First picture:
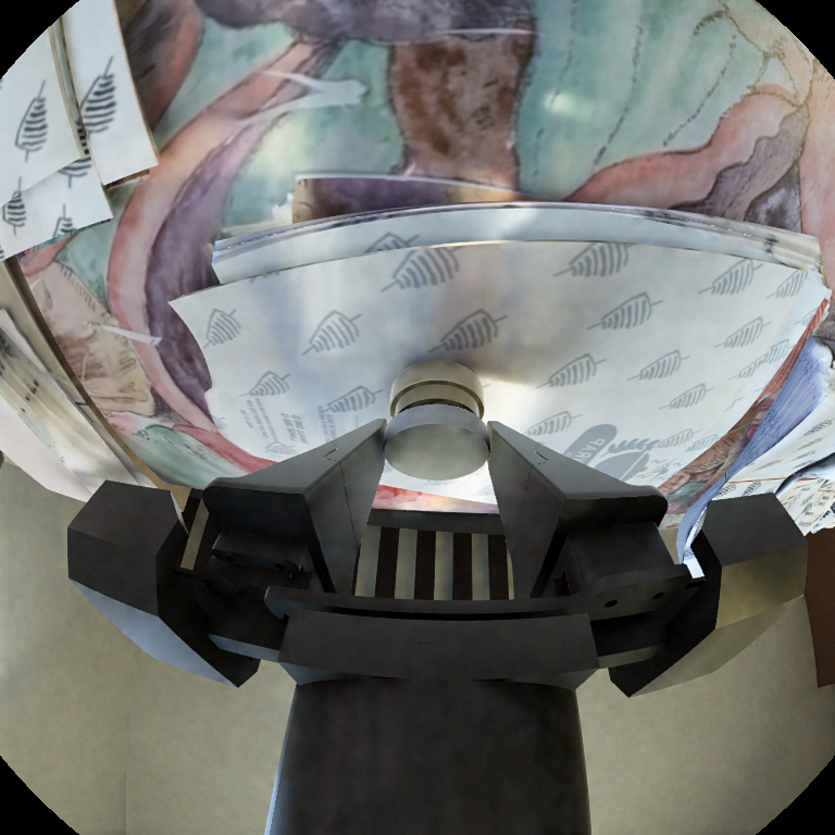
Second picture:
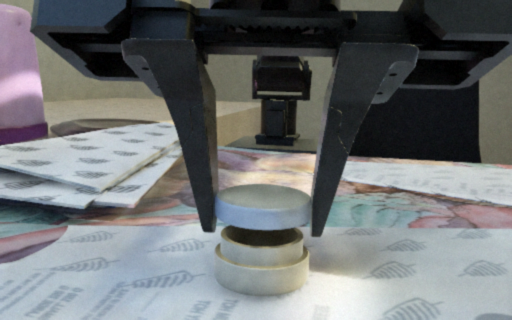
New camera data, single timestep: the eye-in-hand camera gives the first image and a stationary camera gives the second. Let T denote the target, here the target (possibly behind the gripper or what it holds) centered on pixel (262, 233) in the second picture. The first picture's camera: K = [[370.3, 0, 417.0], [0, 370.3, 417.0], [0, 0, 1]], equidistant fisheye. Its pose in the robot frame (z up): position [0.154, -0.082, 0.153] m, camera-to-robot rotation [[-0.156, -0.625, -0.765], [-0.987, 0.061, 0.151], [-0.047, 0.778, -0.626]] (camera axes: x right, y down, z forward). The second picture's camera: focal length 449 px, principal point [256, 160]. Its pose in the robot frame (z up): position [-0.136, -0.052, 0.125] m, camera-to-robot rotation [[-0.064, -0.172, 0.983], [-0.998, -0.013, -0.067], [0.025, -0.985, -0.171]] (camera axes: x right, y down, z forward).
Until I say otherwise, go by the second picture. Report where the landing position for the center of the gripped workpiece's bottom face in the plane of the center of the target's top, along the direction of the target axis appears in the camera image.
[262, 231]
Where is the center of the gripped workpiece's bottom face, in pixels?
[262, 214]
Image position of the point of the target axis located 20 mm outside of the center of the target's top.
[263, 185]
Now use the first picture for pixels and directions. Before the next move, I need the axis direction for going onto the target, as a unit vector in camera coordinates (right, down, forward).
[0.05, -0.78, 0.63]
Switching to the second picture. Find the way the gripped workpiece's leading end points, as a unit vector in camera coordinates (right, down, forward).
[-0.03, 0.98, 0.18]
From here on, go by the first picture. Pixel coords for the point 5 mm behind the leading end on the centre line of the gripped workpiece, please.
[436, 448]
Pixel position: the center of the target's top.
[436, 426]
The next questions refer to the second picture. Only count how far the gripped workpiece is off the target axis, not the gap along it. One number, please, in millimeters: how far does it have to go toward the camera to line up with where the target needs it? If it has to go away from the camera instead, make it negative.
+2.9 mm
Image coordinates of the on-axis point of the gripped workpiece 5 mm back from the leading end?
[263, 202]
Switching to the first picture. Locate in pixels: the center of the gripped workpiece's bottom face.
[436, 437]
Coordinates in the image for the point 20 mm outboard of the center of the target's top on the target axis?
[435, 470]
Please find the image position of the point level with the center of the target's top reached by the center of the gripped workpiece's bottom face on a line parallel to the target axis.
[437, 422]
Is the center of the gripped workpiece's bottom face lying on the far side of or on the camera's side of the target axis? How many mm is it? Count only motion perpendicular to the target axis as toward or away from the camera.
Camera's side, 2.9 mm
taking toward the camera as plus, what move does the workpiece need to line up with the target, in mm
-2.9 mm
